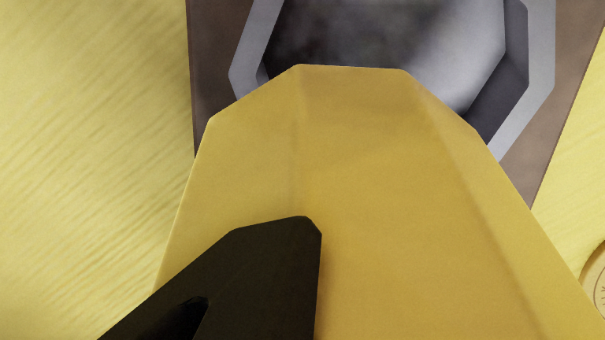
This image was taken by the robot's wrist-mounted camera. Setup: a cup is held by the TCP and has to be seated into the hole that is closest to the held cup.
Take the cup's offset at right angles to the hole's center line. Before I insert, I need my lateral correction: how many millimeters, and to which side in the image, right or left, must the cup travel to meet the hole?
23.6 mm, right
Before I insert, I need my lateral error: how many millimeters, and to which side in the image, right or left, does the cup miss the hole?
23.6 mm, left
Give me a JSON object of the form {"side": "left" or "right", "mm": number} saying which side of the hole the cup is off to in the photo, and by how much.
{"side": "left", "mm": 23.6}
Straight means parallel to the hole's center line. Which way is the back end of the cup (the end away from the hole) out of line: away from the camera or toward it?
Toward it
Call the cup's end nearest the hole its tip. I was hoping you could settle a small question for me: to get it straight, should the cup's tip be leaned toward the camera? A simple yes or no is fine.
Yes
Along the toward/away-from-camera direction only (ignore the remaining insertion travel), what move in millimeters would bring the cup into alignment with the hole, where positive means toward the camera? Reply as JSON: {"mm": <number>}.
{"mm": 12.0}
